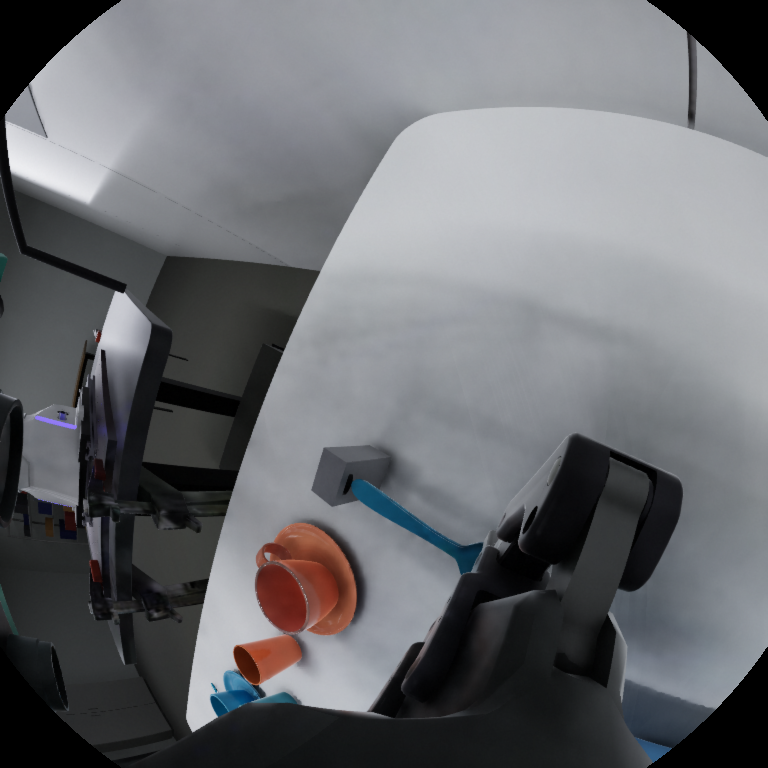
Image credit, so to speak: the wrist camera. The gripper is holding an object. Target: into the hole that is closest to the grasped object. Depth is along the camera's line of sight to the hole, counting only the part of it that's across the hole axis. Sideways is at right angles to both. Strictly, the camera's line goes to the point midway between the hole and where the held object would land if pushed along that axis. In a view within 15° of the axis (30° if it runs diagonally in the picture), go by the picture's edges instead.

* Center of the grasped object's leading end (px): (352, 483)
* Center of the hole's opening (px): (348, 484)
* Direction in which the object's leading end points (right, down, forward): [-0.76, -0.31, 0.56]
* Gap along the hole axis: 3.6 mm
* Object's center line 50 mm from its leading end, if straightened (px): (422, 528)
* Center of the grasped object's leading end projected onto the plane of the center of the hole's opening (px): (348, 480)

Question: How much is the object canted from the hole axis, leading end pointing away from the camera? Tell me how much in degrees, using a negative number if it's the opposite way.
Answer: -1

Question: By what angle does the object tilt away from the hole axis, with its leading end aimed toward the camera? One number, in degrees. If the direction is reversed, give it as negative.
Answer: 1

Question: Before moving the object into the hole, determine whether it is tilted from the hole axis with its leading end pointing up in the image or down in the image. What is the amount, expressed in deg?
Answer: 0°

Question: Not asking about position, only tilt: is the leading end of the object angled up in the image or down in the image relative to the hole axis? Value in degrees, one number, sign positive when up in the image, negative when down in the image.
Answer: 0

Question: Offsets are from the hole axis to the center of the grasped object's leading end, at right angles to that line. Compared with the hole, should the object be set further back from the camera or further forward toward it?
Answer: Further back

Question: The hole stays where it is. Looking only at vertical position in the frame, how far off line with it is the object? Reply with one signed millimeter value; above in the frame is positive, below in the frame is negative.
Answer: +2.0 mm

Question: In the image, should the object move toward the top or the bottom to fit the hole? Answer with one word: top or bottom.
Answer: bottom
